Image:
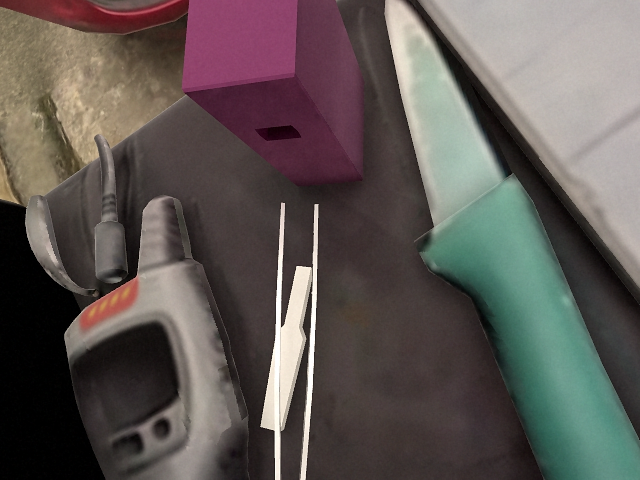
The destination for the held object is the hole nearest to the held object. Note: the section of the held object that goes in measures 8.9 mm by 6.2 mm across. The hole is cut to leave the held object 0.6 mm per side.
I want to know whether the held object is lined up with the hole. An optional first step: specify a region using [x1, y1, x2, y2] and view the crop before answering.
[180, 50, 440, 310]
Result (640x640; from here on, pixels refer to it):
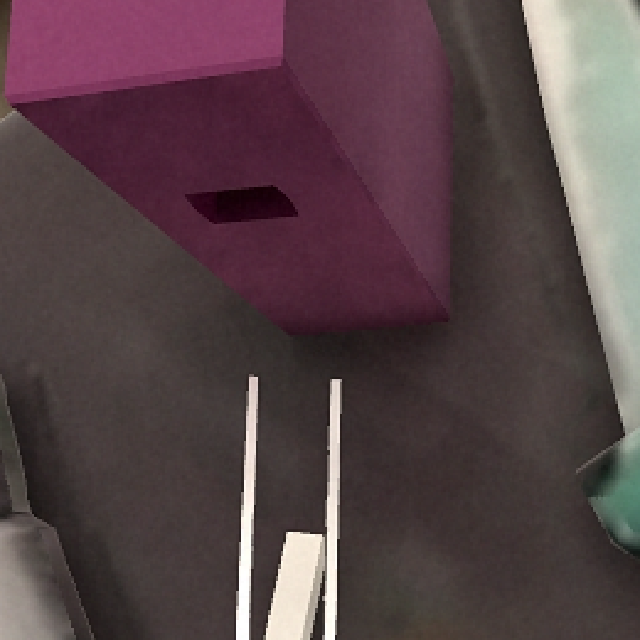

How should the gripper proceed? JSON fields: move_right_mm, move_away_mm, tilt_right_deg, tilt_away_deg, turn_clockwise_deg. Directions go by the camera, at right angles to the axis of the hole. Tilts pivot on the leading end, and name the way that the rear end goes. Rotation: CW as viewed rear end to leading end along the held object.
{"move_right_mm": -5.8, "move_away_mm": -0.2, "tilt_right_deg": 0, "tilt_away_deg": 14, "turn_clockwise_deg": -20}
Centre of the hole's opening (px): (242, 205)
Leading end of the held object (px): (294, 380)
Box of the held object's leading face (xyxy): [249, 375, 340, 385]
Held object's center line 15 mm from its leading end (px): (290, 525)
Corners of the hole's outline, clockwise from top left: (180, 195), (277, 184), (302, 215), (211, 224)
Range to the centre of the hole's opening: 10.5 cm
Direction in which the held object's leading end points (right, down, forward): [0.01, -0.92, 0.38]
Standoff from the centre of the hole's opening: 17.6 mm
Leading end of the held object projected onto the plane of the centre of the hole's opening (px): (300, 209)
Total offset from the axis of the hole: 5.8 mm
